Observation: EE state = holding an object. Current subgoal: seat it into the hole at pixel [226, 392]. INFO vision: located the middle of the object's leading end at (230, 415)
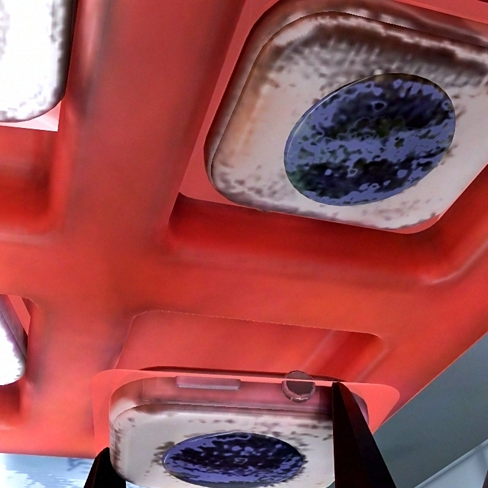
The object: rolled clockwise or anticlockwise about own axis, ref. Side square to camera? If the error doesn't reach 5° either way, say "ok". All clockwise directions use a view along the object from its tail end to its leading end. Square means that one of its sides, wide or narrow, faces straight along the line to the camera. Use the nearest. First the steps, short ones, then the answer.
Across its leading end, its midline runs from (113, 408) to (346, 421)
Square to the camera, that would run from (115, 416) to (349, 413)
So it's rolled about 9° clockwise
=> Clockwise
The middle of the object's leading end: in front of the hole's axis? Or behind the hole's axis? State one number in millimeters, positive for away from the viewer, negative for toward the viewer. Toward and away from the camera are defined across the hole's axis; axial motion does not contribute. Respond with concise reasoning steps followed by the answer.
Leading end at (230, 415), hole at (226, 392)
Gap along the axis ≈ 20.4 mm
Pushed straight in, it lands at (221, 327)
Its miss has a component of 64.1 px toward the viewer
Scale that way ≈ 2.27 px/mm
Offset = 64.1 / 2.27 = 28.2 mm
=> -28.2
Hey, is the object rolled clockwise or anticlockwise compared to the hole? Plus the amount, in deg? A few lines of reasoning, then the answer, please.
Across its leading end, its midline runs from (113, 408) to (346, 421)
Matched to the hole, that would run from (115, 398) to (338, 430)
So it's rolled about 11° anticlockwise
=> 11° anticlockwise
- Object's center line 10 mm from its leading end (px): (231, 463)
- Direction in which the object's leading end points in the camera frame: [0.04, -0.84, 0.55]
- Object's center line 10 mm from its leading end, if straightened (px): (235, 463)
